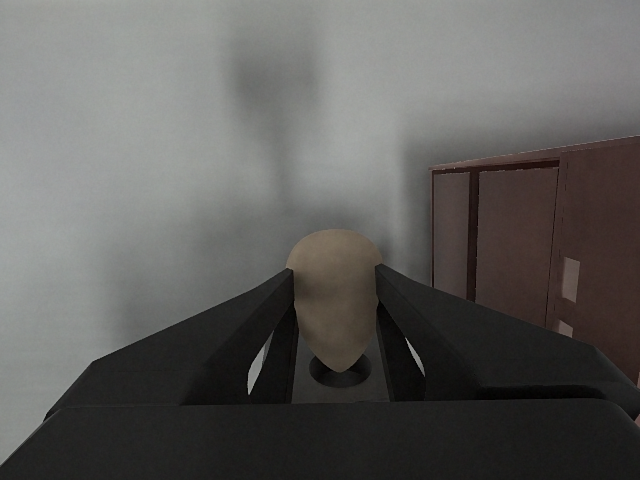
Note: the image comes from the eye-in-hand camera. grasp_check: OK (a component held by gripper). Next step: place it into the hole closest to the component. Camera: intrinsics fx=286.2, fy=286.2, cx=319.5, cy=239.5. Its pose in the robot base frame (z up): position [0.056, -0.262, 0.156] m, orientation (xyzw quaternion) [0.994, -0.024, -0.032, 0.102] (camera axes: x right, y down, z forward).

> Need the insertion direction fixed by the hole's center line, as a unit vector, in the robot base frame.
[0.00, -1.00, 0.00]
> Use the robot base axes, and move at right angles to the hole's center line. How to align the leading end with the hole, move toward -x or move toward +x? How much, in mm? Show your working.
Move to the right ≈ 0.2 mm, along [1.00, 0.00, -0.02]
Move away from the viewer ≈ 5.6 mm, along [-0.02, 0.00, -1.00]
x: 0.2 × 1.0 + 5.6 × -0.02 = 0.1 mm
So: +x, 0.1 mm
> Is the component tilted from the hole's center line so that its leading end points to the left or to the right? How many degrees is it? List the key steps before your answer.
Leading end at (339, 372)
50 mm back along its center line: (333, 246)
If it were straight, that would be at (334, 250)
The difference has a component of 0.8 px to the left
At about 2.64 px/mm, that's 0.8 / 2.64 = 0.3 mm
Its rear end leans asin(0.3 / 50) = 0° that way
So: 0°
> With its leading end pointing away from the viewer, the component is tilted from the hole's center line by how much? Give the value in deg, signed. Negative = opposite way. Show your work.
If it were straight, the component would be seen about 53° from end-on
It's seen about 64° from end-on
Its rear end leans 64 - 53 = 11° away from the viewer, so its leading end points toward the viewer
So: -11
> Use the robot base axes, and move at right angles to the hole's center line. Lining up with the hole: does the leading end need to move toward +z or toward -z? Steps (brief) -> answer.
Move to the right ≈ 0.2 mm, along [1.00, 0.00, -0.02]
Move away from the viewer ≈ 5.6 mm, along [-0.02, 0.00, -1.00]
z: 0.2 × -0.02 + 5.6 × -1.0 = -5.6 mm
So: -z
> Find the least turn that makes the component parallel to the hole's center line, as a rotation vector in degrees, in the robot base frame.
[11, 0, -1]
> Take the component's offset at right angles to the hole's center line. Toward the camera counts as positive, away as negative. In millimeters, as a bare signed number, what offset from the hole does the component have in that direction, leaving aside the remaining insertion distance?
5.6
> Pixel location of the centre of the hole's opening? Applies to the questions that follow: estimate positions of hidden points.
(340, 365)
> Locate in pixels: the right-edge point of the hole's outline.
(371, 365)
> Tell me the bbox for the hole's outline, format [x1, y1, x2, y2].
[309, 347, 371, 387]
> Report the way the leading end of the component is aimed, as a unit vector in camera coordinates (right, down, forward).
[0.05, 1.00, 0.02]
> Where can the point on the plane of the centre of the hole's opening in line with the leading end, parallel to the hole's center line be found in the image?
(339, 374)
